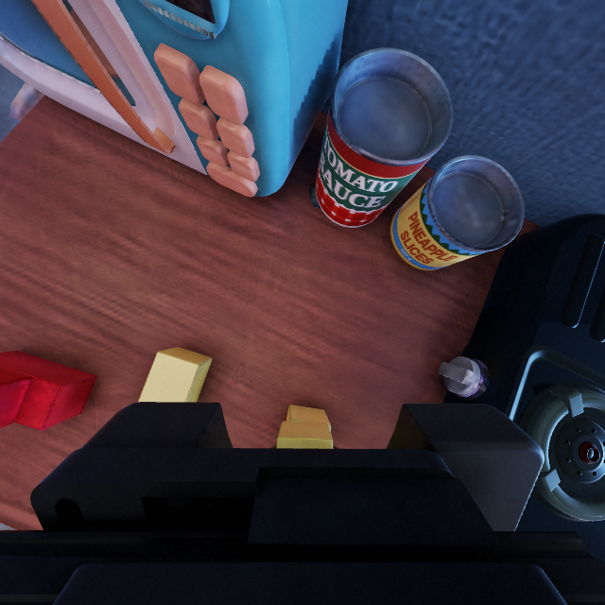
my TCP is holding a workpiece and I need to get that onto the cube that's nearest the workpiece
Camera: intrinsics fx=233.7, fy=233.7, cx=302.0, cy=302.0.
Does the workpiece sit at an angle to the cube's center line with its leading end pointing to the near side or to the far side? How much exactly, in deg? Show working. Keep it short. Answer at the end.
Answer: Leading end at [303, 445]
10 mm back along its center line: [304, 452]
If it were straight, that would be at [305, 454]
The difference has a component of 2.1 px to the near side
At about 1.73 px/mm, that's 2.1 / 1.73 = 1.2 mm
Its tail end leans asin(1.2 / 10) = 7° that way, so its leading end points to the far side
So: Far side, 7 degrees
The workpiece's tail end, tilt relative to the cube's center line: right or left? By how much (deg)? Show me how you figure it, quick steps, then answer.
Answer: Leading end at [303, 445]
10 mm back along its center line: [304, 452]
If it were straight, that would be at [305, 454]
The difference has a component of 0.9 px left
At about 1.67 px/mm, that's 0.9 / 1.67 = 0.5 mm
Its tail end leans asin(0.5 / 10) = 3° that way, so its leading end points right
So: Left, 3 degrees
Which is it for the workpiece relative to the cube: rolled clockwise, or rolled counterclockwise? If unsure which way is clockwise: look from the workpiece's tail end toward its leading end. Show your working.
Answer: Across its leading end, its midline runs from [280, 444] to [327, 446]
Matched to the cube, that would run from [280, 441] to [327, 450]
So it's rolled about 8° counterclockwise
So: Counterclockwise
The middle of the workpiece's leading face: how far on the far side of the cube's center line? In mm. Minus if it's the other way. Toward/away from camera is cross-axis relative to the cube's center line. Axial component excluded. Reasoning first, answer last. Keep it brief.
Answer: Leading end at [303, 445], cube at [307, 445]
Gap along the axis ≈ 5.4 mm
Pushed straight on, it lands at [303, 441]
Its miss has a component of 4.9 px to the near side
Scale that way ≈ 1.56 px/mm
Offset = 4.9 / 1.56 = 3.1 mm
So: -3.1
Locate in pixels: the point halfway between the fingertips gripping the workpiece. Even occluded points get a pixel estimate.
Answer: [301, 451]
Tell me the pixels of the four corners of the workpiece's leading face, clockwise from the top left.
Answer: [281, 420], [328, 422], [327, 471], [278, 469]
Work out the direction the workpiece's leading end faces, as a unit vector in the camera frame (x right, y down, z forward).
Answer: [0.00, 0.19, 0.98]
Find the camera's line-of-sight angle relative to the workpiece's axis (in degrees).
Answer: 20 degrees
